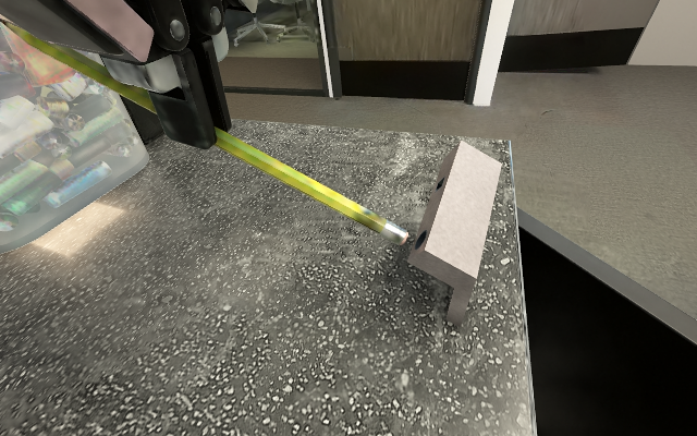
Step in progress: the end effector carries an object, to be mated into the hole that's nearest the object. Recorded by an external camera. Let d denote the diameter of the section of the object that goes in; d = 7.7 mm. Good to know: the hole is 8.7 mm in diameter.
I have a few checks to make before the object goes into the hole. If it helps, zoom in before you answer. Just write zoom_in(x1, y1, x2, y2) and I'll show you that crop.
zoom_in(330, 180, 440, 290)
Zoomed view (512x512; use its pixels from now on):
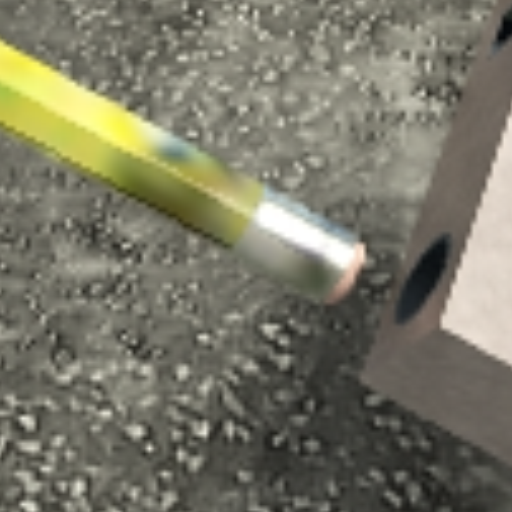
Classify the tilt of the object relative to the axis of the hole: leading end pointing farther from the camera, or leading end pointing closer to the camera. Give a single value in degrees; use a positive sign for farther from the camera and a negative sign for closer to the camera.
-1
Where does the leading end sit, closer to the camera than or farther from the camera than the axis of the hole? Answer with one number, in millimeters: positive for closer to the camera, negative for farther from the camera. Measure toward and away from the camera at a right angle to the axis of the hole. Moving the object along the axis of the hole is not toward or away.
+0.6
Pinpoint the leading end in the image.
(351, 273)
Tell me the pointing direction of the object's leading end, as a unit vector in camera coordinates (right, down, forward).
[0.88, 0.48, 0.04]
